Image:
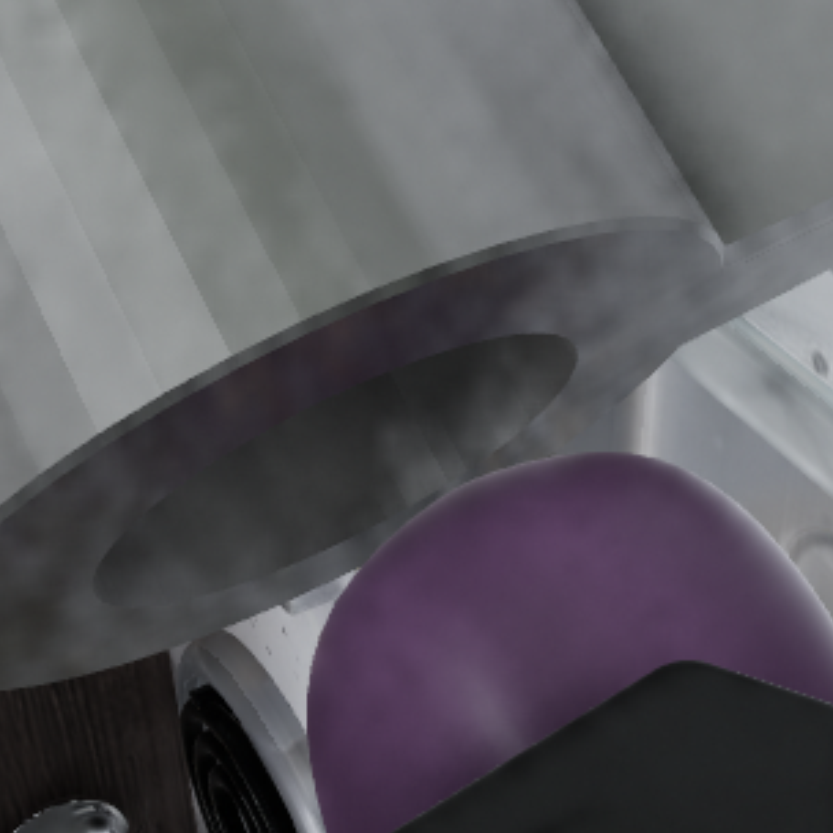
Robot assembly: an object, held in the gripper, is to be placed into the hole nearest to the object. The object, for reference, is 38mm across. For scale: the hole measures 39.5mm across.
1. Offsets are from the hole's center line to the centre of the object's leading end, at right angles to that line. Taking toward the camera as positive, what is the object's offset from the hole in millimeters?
3 mm
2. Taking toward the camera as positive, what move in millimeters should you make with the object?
-3 mm
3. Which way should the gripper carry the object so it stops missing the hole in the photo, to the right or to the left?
It should carry it to the left.
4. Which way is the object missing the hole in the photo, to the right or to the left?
It's missing it to the right.
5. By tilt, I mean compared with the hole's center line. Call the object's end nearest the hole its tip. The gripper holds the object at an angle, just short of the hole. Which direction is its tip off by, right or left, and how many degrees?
Right, 2 degrees
